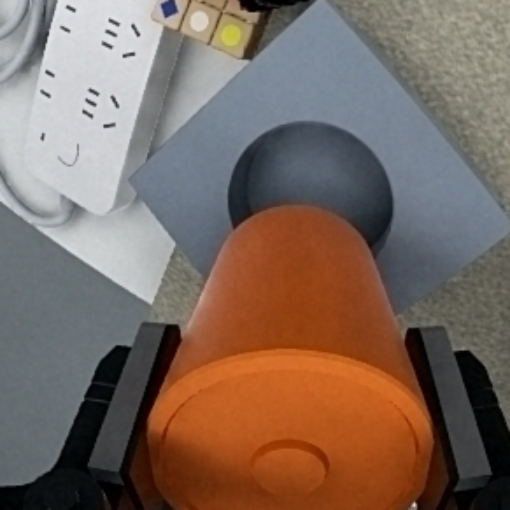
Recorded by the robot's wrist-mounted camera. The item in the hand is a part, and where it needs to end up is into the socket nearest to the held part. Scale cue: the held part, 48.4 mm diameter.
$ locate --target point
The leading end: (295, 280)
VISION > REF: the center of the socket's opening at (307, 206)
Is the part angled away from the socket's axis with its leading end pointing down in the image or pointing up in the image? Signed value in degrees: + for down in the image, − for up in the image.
-1
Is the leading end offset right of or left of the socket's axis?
Left
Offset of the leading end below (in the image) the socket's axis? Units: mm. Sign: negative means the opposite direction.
21.0
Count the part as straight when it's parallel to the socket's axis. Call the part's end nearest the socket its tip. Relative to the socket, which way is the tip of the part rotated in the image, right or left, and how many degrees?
Left, 13 degrees
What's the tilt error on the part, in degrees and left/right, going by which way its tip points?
13° left
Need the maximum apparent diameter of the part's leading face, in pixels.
160
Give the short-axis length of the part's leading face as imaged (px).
144
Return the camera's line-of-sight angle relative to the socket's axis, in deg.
19
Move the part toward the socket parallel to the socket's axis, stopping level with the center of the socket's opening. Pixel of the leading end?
(302, 269)
